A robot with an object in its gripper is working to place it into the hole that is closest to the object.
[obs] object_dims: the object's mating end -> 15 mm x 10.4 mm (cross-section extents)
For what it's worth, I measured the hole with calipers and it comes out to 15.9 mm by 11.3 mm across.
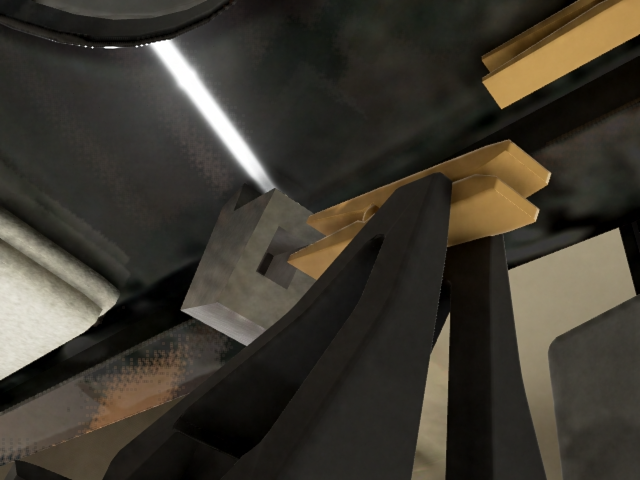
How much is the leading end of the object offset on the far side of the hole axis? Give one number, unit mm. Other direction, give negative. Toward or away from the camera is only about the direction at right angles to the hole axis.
2.2
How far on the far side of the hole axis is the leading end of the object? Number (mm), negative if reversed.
2.2
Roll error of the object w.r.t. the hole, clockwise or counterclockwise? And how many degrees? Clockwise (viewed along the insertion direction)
0°
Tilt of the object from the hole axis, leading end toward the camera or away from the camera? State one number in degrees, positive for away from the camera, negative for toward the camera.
0
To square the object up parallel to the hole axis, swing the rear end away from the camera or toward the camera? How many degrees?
0°
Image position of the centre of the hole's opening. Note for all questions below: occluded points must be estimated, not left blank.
[282, 257]
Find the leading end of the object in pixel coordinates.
[313, 248]
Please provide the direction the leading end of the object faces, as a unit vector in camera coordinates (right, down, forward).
[-0.45, 0.15, 0.88]
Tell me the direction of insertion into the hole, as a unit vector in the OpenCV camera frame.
[-0.46, 0.15, 0.88]
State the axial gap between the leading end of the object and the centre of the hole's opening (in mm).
16.3 mm
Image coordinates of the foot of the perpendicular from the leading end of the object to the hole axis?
[306, 250]
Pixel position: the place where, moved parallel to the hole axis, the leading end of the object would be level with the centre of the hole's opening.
[289, 255]
